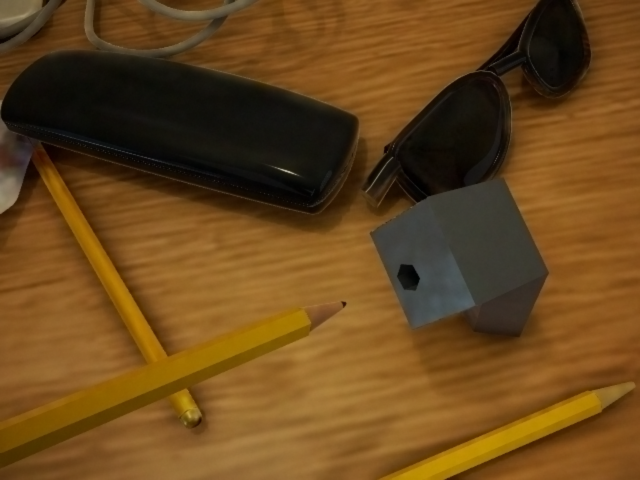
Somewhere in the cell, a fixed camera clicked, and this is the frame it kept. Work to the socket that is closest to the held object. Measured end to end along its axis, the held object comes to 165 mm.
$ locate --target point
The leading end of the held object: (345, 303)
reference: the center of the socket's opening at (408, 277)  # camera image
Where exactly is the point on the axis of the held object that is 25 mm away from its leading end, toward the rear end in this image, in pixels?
(265, 336)

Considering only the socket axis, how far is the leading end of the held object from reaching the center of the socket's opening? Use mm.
25.9 mm

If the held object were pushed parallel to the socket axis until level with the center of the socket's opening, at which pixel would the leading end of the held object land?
(412, 278)

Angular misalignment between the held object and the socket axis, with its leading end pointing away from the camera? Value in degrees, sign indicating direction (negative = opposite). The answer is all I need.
-3

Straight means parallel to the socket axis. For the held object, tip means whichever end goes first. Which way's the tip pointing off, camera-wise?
Toward the camera.

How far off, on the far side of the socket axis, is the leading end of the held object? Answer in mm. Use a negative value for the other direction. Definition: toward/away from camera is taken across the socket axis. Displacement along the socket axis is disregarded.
-1.4

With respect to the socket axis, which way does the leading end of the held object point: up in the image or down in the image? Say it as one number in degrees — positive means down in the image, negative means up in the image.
-1
